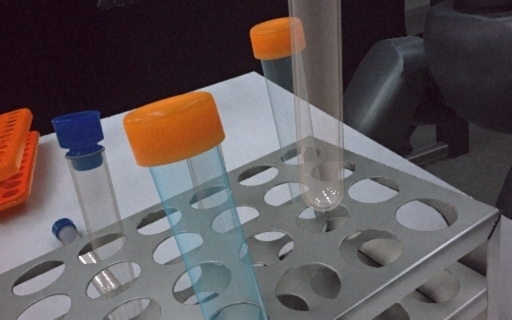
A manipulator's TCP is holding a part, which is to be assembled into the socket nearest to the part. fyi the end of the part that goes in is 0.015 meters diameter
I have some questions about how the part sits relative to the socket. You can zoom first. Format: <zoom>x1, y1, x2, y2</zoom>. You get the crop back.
<zoom>220, 70, 430, 280</zoom>
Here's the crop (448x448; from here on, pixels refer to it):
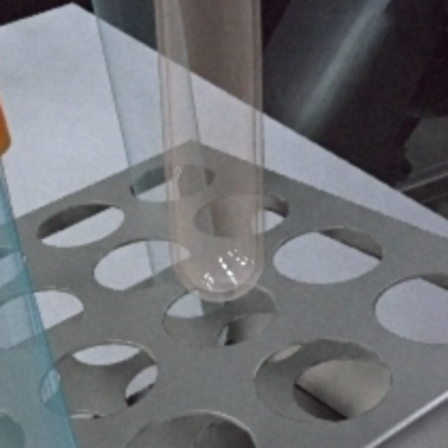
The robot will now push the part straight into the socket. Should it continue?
No. Swing the part's top 6 deg to the left and 5 deg nearer to the camera, pivoting on its lower end. Then slide it straight in.
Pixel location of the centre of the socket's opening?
[219, 312]
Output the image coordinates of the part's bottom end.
[219, 296]
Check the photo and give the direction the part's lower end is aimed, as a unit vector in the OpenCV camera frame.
[0.09, 0.93, 0.35]
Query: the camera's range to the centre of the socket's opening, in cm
14.7 cm
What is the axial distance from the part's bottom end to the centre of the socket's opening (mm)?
2.7
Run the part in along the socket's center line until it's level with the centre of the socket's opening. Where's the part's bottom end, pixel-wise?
[221, 310]
